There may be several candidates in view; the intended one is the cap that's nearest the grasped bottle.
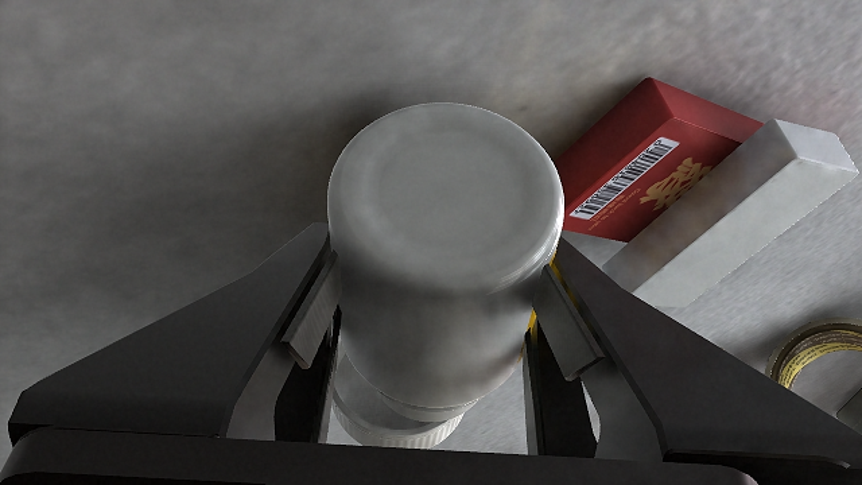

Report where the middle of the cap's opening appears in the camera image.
[400, 363]

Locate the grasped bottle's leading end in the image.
[429, 365]

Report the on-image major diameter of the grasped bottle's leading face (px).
120 px

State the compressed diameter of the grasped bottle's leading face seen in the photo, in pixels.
108 px

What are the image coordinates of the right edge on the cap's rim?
[469, 368]

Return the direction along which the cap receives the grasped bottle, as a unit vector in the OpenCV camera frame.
[-0.05, 0.53, 0.85]

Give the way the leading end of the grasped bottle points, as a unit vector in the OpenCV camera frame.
[-0.04, 0.54, 0.84]

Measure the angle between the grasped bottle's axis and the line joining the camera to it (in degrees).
25°

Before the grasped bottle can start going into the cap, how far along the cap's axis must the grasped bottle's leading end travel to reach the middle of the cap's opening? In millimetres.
6.4 mm

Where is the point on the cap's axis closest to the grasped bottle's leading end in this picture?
[400, 350]

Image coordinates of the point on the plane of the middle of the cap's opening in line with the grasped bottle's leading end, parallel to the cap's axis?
[428, 378]

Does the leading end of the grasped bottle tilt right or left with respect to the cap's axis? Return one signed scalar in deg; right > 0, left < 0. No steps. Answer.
0

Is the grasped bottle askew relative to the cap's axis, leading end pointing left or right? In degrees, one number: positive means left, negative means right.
0

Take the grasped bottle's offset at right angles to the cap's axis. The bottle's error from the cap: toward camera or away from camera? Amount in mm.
Toward camera, 2.8 mm.

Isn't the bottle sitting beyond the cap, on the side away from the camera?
No

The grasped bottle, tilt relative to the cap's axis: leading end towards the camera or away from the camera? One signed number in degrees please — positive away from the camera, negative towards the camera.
-1

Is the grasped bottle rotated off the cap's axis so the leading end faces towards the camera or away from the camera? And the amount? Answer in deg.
Towards, 1°
